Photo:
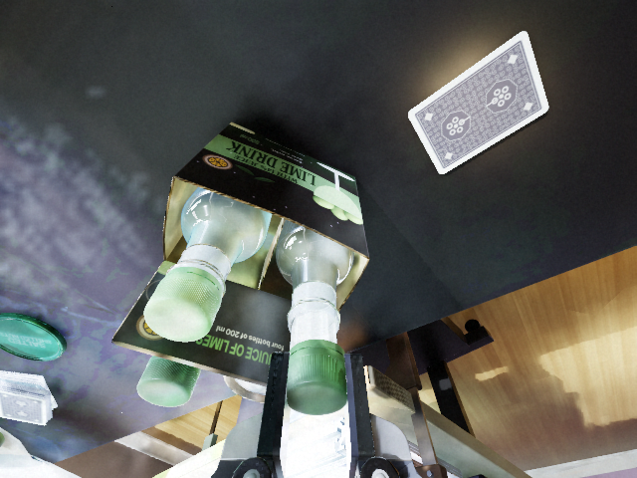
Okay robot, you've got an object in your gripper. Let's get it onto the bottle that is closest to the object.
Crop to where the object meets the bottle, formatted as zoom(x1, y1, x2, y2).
zoom(250, 300, 370, 420)
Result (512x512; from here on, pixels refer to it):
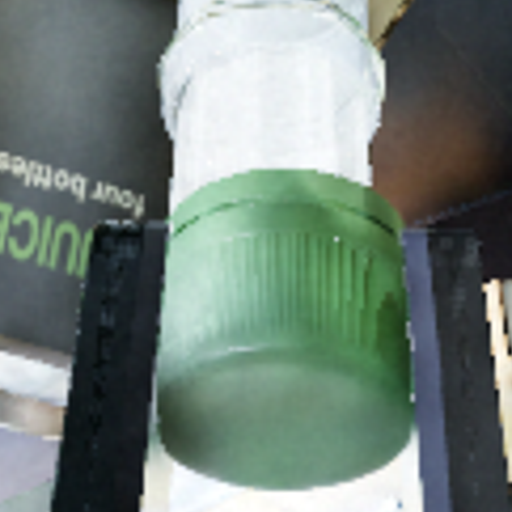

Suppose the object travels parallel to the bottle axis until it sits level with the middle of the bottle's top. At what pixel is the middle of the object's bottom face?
(284, 233)

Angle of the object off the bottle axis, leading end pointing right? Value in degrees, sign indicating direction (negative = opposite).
-0.1

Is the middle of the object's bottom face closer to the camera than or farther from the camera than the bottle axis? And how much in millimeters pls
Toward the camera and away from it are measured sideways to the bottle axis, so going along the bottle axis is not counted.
farther, 1.8 mm

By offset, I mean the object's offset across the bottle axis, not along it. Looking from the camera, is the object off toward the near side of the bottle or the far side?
Far side

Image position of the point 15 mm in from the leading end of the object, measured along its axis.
(284, 388)

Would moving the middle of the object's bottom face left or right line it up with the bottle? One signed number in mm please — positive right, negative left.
-1.6

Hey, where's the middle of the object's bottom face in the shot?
(284, 243)

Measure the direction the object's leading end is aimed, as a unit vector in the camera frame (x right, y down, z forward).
[0.00, -0.56, 0.83]

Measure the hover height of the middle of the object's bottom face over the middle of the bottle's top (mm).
1.2 mm

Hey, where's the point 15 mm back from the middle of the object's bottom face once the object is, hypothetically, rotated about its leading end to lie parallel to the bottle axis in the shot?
(283, 388)

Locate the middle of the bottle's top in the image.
(269, 222)

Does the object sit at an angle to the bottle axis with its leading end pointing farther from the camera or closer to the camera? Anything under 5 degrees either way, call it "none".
none

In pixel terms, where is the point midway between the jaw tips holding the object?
(285, 277)
